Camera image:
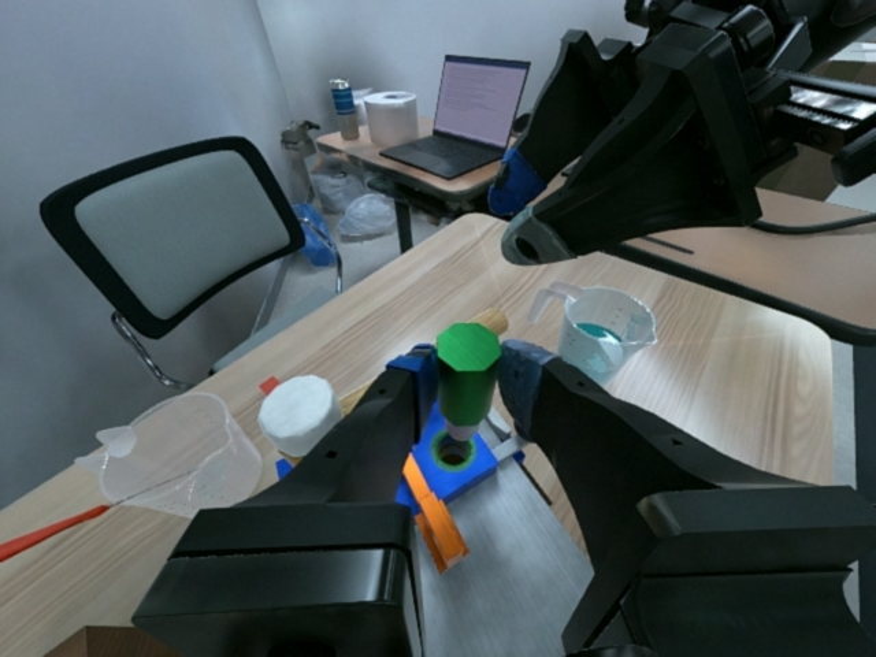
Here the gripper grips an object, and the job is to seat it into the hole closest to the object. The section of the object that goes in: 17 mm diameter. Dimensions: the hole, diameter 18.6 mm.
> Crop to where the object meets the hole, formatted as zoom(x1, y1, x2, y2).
zoom(390, 320, 560, 490)
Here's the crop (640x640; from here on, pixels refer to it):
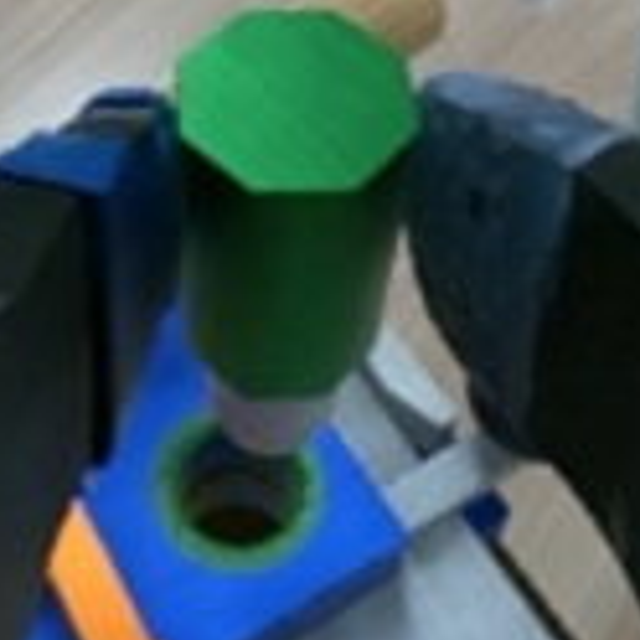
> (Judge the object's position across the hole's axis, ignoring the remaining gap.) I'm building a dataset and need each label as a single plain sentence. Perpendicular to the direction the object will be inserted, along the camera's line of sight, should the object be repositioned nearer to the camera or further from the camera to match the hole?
It should be repositioned further from the camera.
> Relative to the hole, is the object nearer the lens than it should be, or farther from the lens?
Nearer
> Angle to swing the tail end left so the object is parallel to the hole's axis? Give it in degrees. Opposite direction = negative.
+0.8
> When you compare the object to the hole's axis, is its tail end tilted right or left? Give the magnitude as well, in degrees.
right, 0.8°
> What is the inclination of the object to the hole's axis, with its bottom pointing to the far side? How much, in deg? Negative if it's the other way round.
+1.0
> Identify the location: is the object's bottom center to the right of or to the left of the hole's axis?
right
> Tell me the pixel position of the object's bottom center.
(271, 402)
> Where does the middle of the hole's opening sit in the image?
(237, 482)
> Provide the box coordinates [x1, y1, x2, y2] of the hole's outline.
[173, 422, 301, 548]
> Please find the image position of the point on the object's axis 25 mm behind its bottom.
(278, 305)
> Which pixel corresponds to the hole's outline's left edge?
(173, 479)
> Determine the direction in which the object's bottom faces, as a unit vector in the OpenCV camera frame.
[0.02, 0.68, 0.73]
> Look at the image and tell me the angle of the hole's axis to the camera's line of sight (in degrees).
23.2°
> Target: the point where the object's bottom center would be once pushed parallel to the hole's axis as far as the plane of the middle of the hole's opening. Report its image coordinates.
(266, 505)
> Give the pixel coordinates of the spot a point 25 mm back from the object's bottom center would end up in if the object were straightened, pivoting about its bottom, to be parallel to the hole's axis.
(276, 302)
